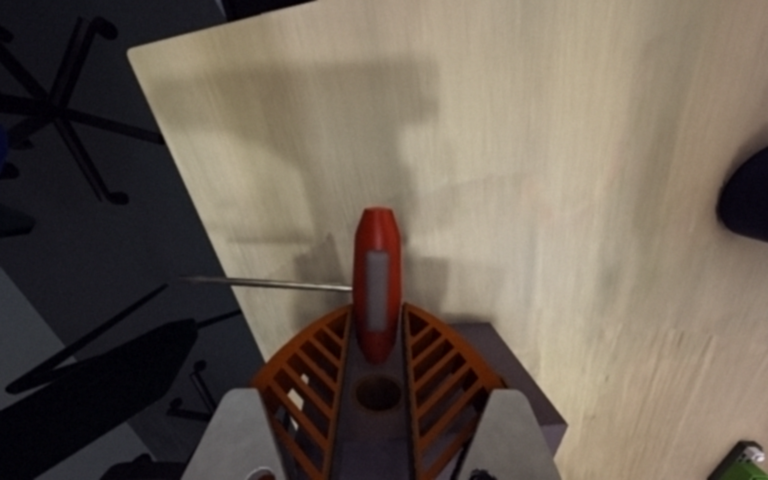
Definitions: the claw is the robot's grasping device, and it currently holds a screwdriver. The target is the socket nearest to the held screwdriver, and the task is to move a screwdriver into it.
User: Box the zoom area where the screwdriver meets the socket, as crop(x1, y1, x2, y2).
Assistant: crop(240, 230, 490, 480)
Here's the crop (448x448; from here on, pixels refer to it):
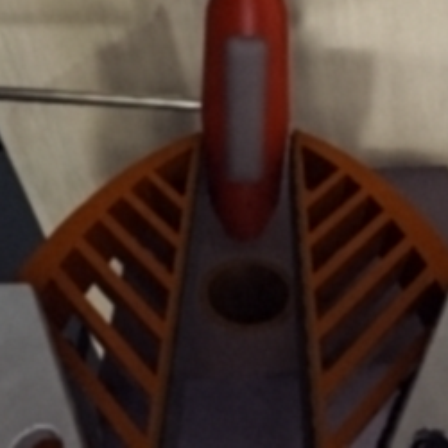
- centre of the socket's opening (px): [248, 291]
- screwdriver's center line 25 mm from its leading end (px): [244, 164]
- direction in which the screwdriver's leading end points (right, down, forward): [-0.02, 0.95, 0.32]
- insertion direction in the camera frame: [-0.04, 0.94, 0.34]
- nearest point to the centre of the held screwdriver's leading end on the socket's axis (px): [249, 257]
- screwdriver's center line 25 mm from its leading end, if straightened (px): [246, 165]
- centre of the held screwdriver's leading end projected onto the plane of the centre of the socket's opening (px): [242, 266]
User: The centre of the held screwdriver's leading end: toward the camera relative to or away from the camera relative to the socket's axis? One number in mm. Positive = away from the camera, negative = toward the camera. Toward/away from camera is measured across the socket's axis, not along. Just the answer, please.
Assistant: 8.6
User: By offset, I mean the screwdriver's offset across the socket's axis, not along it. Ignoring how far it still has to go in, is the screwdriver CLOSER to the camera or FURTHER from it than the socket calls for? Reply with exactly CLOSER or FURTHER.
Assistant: FURTHER
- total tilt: 1 deg
